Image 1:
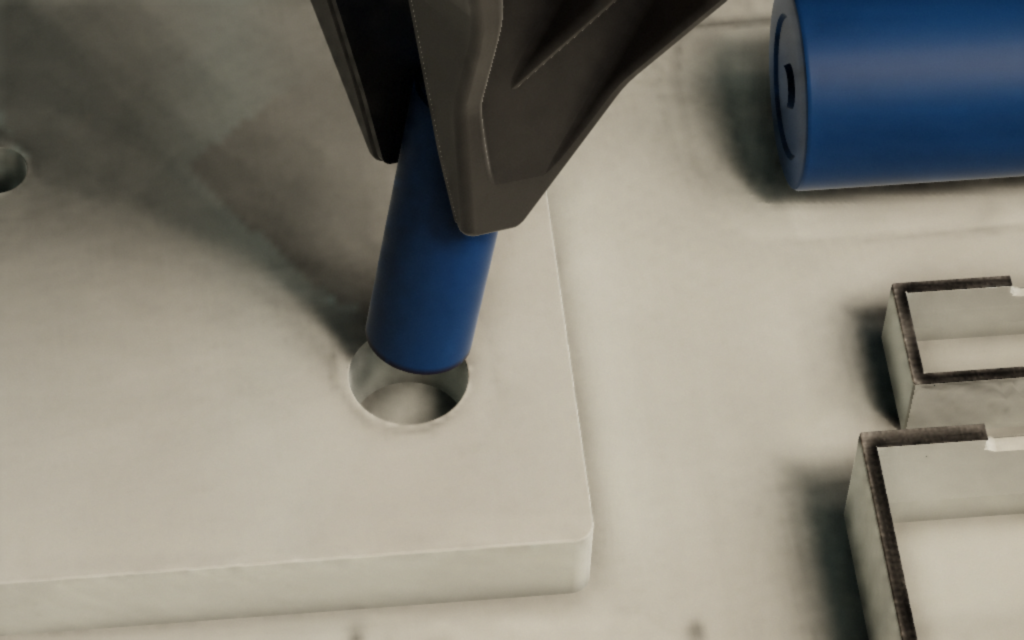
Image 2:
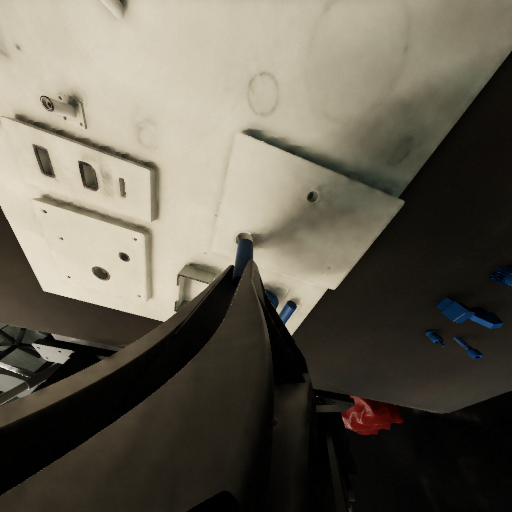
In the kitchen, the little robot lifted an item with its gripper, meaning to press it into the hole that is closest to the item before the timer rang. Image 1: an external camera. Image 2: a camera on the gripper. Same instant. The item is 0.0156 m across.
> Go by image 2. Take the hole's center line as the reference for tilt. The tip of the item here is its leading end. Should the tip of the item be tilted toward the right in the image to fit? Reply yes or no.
yes
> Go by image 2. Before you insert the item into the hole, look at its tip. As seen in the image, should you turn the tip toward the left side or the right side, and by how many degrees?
The right side, 6.5 degrees
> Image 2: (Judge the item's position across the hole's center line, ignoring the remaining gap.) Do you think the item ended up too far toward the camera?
No
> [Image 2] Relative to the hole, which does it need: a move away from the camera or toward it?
toward
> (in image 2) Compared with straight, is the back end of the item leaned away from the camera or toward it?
Away from the camera
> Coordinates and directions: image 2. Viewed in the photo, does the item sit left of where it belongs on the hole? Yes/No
No
